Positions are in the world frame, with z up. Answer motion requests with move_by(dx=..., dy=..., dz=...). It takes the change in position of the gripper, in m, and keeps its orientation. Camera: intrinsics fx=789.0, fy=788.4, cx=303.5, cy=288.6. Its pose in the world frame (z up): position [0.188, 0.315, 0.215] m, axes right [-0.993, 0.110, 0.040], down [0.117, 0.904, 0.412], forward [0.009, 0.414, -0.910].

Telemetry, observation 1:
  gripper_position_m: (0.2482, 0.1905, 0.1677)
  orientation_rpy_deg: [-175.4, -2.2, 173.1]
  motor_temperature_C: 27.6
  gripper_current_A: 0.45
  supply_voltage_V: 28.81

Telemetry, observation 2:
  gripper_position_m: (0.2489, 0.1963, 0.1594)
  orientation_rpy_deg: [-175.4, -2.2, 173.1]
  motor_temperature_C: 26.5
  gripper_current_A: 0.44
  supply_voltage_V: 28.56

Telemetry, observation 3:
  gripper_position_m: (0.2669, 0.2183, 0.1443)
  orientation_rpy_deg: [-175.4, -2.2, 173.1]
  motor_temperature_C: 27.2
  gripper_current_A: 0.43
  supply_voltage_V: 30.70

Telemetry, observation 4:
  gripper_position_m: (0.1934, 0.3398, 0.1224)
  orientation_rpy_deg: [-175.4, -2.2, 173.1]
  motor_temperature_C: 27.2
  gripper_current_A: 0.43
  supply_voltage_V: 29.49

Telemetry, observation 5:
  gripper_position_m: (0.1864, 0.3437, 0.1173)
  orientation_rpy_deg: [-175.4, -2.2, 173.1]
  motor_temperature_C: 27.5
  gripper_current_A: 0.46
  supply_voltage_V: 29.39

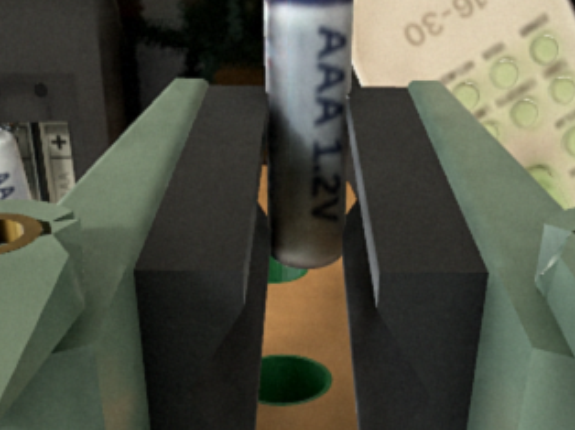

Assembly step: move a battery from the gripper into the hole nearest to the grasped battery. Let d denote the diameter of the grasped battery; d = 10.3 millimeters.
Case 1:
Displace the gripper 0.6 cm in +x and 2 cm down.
move_by(dx=0.0060, dy=0.0000, dz=-0.0200)
